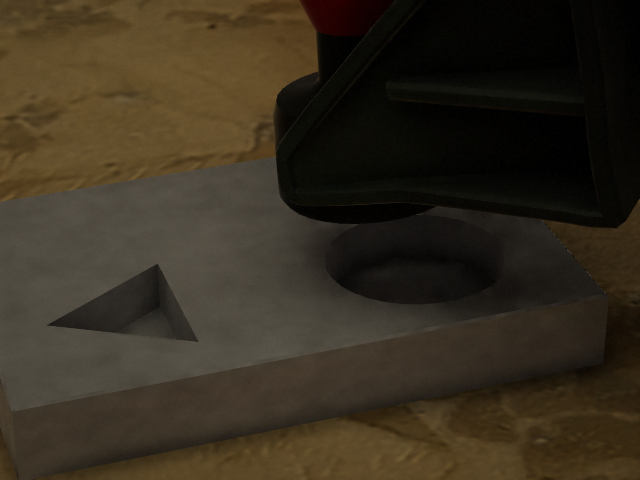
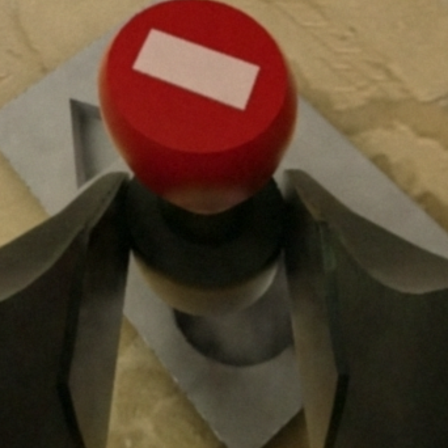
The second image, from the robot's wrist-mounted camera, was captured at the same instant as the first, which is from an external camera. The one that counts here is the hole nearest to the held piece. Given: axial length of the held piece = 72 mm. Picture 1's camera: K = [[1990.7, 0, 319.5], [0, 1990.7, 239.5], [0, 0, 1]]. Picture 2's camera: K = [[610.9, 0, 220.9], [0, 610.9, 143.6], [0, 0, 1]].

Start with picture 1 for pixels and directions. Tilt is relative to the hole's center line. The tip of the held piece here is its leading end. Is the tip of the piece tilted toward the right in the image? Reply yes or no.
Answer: yes

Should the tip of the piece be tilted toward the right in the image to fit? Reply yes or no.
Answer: no

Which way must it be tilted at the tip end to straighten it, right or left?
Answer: left

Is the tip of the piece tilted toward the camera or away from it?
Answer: toward

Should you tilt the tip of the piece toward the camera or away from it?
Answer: away

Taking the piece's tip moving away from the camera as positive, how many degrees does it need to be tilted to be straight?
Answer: 5°

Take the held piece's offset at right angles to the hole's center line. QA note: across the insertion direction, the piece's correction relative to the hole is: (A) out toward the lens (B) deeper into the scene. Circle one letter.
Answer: B

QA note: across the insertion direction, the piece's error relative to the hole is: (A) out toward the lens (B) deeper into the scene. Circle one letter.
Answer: A

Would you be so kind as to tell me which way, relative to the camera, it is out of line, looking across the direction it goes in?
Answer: Toward the camera

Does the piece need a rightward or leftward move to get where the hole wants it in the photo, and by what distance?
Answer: Rightward, 10.1 mm

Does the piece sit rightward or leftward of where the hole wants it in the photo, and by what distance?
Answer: Leftward, 10.1 mm

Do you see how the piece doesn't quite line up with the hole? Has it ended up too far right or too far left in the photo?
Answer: It's ended up too far left.
